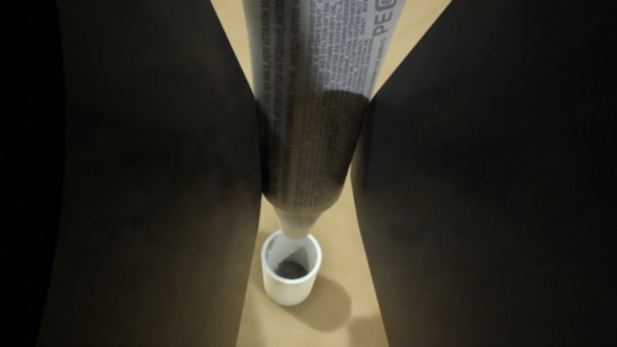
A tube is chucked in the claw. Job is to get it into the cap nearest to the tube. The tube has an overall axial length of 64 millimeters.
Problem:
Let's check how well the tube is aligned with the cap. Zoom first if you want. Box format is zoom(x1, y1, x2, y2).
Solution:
zoom(180, 90, 410, 320)
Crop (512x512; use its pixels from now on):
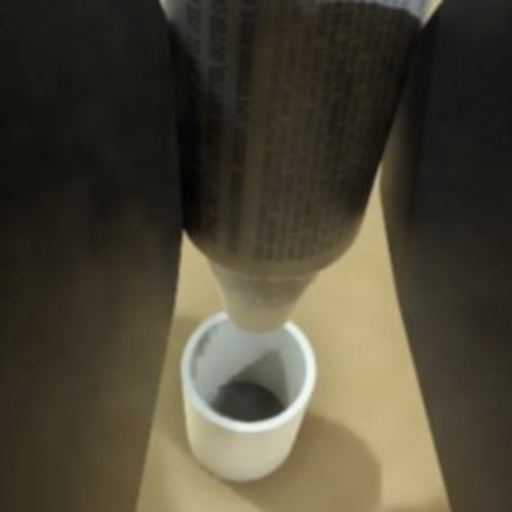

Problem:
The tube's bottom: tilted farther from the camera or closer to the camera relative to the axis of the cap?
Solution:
closer

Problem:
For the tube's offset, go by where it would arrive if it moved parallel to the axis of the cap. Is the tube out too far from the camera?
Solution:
No

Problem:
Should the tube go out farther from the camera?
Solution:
Yes
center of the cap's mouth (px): (248, 366)
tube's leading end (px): (258, 306)
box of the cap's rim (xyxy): [191, 315, 305, 421]
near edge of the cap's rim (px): (240, 421)
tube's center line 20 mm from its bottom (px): (276, 171)
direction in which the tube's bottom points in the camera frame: [-0.09, 0.64, 0.77]
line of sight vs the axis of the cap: 25 degrees
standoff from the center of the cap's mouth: 17 mm
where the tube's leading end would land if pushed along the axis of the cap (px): (247, 379)
